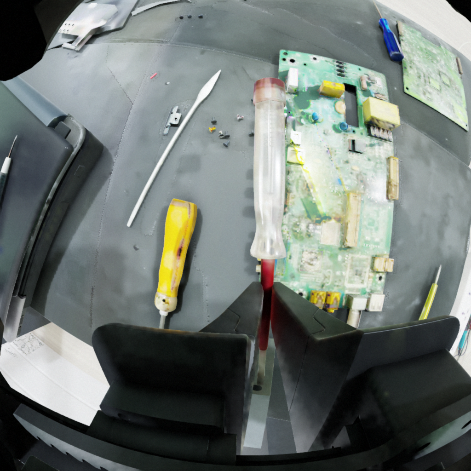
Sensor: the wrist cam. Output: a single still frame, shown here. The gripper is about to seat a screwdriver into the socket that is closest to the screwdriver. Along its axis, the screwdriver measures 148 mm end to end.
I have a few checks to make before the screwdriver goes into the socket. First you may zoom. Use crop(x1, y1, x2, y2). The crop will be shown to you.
crop(200, 310, 300, 410)
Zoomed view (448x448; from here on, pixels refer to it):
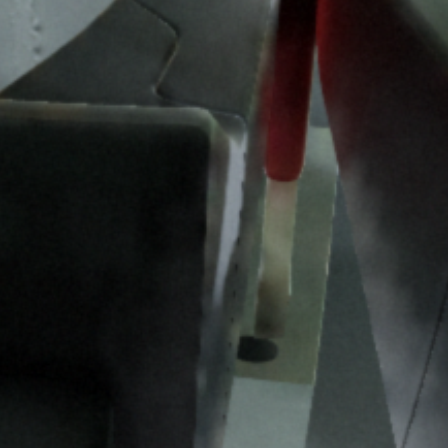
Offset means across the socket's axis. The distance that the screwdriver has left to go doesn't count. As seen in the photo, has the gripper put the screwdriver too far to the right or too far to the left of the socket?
It has put it too far to the right.
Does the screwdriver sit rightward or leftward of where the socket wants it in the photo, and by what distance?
Rightward, 2 mm
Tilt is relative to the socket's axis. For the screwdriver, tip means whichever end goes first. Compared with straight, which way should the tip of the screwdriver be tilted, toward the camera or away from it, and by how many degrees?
Toward the camera, 2.6°
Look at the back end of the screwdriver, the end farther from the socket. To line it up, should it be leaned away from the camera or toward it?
Away
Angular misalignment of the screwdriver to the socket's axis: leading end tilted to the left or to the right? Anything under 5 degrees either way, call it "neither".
neither
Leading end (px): [268, 337]
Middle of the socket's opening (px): [252, 348]
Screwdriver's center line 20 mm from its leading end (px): [281, 193]
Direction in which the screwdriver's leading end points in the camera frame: [-0.03, 1.00, 0.05]
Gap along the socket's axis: 0.2 cm
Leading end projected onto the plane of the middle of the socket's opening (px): [267, 349]
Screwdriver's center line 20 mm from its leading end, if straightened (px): [285, 189]
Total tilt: 2.9 degrees
